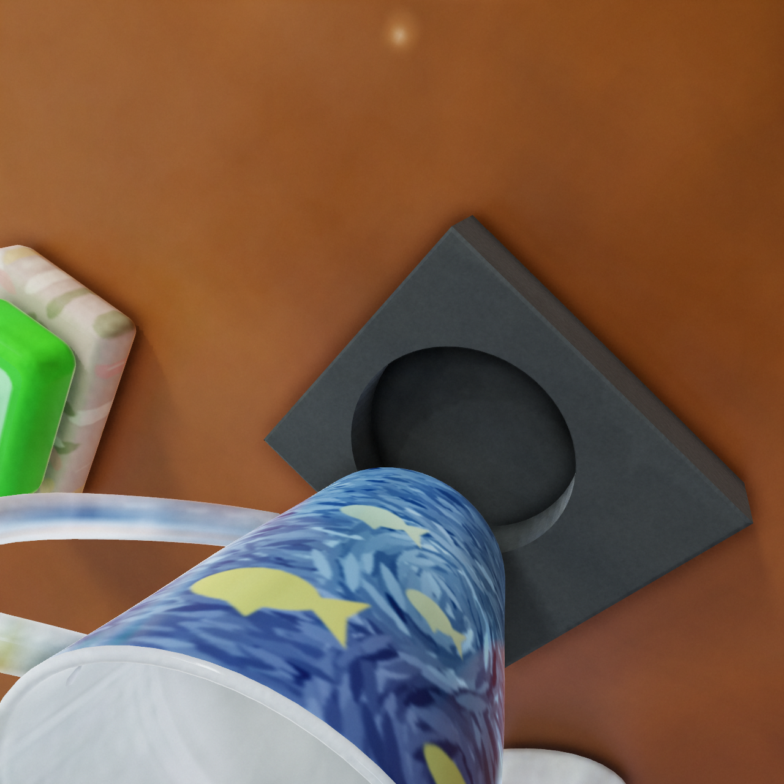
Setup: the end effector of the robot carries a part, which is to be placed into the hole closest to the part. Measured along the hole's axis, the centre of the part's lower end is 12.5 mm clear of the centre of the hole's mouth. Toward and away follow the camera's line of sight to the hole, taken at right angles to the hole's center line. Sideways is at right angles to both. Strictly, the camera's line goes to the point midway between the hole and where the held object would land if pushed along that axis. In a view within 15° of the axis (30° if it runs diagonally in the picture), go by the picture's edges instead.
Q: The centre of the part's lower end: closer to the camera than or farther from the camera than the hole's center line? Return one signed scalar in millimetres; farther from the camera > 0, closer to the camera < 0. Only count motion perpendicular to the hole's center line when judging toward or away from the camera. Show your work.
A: Leading end at (403,559), hole at (456,456)
Gap along the axis ≈ 12.5 mm
Pushed straight in, it lands at (415,537)
Its miss has a component of 90.0 px farther from the camera
Scale that way ≈ 2.57 px/mm
Offset = 90.0 / 2.57 = 35.0 mm
So: 35.0
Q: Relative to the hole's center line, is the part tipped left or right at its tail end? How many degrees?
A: 0°
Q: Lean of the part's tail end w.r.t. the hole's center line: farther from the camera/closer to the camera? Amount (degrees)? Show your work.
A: Leading end at (403,559)
50 mm back along its center line: (341,664)
If it were straight, that would be at (335,675)
The difference has a component of 11.3 px closer to the camera
At about 2.72 px/mm, that's 11.3 / 2.72 = 4.2 mm
Its tail end leans asin(4.2 / 50) = 5° that way, so its leading end points farther from the camera
So: 5° closer
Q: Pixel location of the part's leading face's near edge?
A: (448,482)
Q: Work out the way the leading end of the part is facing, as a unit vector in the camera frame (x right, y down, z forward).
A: [0.32, -0.30, 0.90]
